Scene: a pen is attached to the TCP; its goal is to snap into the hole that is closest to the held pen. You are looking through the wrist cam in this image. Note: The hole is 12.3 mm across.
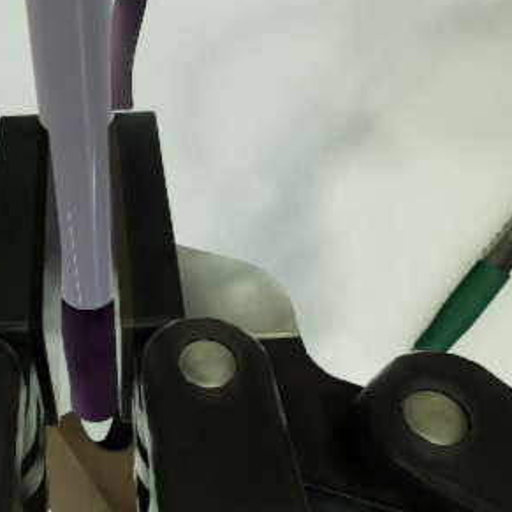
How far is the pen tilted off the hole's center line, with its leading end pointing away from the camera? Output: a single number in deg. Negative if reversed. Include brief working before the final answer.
Leading end at (97, 434)
50 mm back along its center line: (89, 300)
If it were straight, that would be at (132, 297)
The difference has a component of 11.5 px towards the camera
At about 3.87 px/mm, that's 11.5 / 3.87 = 3.0 mm
Its tail end leans asin(3.0 / 50) = 3° that way, so its leading end points away from the camera
So: 3
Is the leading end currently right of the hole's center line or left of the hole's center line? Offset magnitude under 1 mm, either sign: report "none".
left
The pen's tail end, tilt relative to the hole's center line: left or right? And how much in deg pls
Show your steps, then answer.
Leading end at (97, 434)
50 mm back along its center line: (89, 300)
If it were straight, that would be at (132, 297)
The difference has a component of 40.7 px left
At about 5.39 px/mm, that's 40.7 / 5.39 = 7.6 mm
Its tail end leans asin(7.6 / 50) = 9° that way, so its leading end points right
So: left, 9 degrees
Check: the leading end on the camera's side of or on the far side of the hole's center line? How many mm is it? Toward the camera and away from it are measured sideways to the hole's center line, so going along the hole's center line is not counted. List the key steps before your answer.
Leading end at (97, 434), hole at (112, 429)
Gap along the axis ≈ 2.8 mm
Pushed straight in, it lands at (96, 439)
Its miss has a component of 14.5 px towards the camera
Scale that way ≈ 3.34 px/mm
Offset = 14.5 / 3.34 = 4.3 mm
So: camera's side, 4.3 mm
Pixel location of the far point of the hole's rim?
(117, 410)
